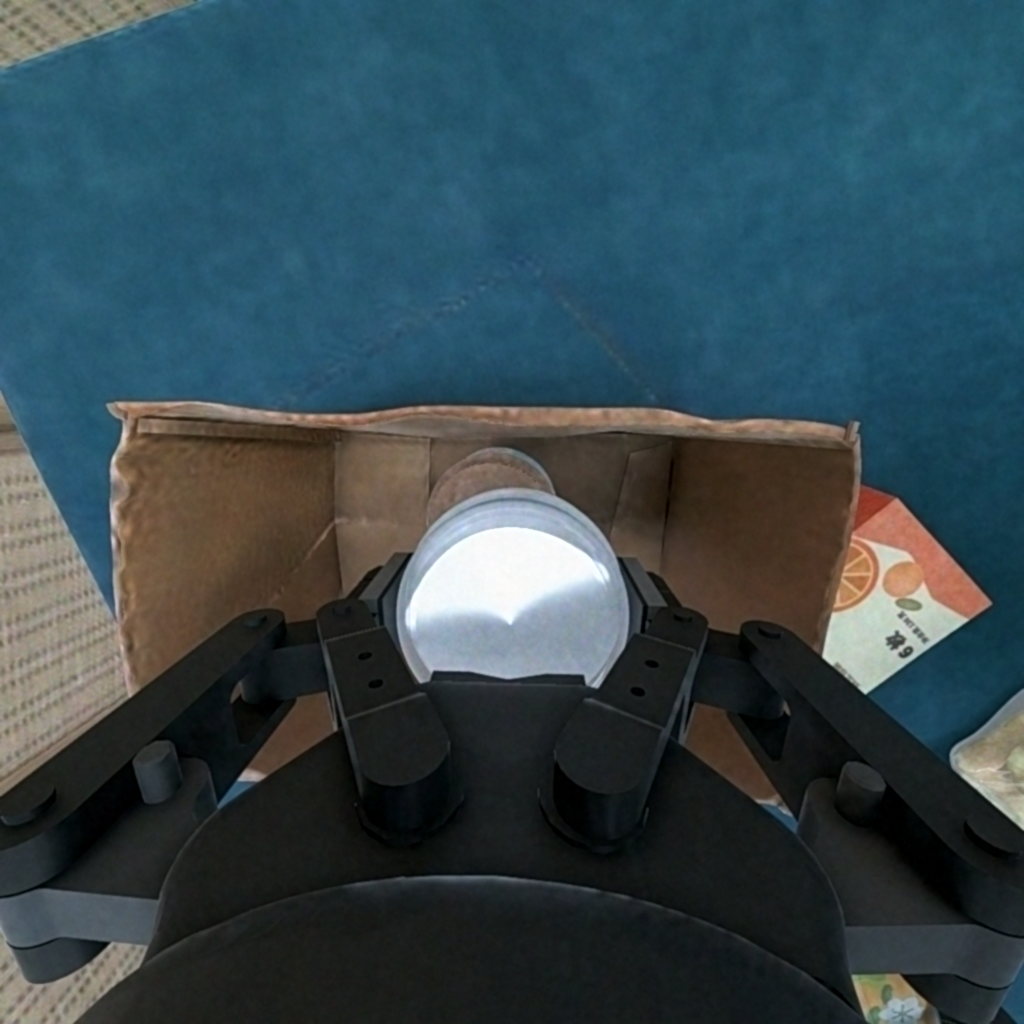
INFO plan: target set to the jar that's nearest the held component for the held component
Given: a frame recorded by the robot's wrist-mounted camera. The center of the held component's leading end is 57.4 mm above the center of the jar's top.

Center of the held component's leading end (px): (514, 587)
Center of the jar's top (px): (491, 527)
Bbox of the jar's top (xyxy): [428, 464, 553, 586]
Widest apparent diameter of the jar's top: 127 px
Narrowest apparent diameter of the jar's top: 122 px
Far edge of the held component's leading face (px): (495, 680)
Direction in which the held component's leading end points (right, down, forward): [0.03, -0.09, 0.99]
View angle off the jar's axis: 15 degrees
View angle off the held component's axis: 15 degrees
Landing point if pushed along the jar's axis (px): (518, 542)
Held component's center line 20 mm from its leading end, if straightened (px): (512, 611)
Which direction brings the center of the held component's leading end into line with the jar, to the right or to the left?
Left
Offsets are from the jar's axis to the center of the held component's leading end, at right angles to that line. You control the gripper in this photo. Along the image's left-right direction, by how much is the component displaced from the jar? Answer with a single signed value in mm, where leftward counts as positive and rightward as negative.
-14.4 mm
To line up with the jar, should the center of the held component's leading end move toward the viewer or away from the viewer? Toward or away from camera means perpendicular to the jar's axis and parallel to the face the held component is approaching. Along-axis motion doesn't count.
Toward
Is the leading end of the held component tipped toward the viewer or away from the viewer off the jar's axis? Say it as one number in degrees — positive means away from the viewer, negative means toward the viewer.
7
